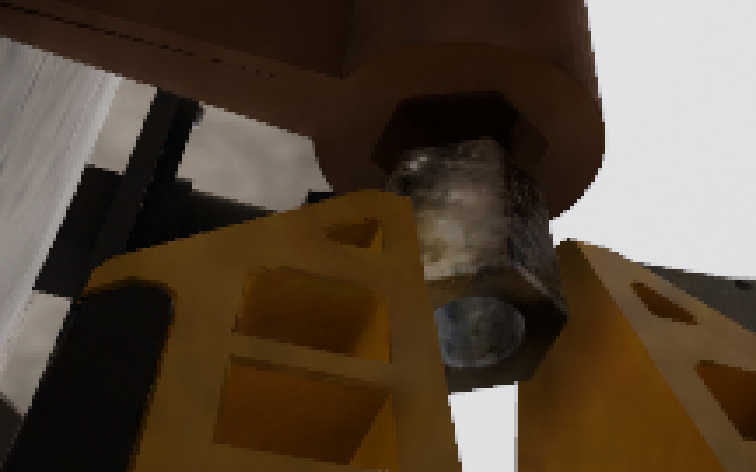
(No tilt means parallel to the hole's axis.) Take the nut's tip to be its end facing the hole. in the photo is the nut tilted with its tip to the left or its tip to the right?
left

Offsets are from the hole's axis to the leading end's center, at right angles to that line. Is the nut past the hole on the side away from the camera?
Yes

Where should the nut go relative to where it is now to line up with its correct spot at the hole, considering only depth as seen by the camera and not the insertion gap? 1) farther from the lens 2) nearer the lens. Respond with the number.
2

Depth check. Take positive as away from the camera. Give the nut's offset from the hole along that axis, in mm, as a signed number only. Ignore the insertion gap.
+5.7

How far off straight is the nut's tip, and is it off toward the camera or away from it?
7°, away from the camera

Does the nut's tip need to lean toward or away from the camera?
It needs to lean toward the camera.
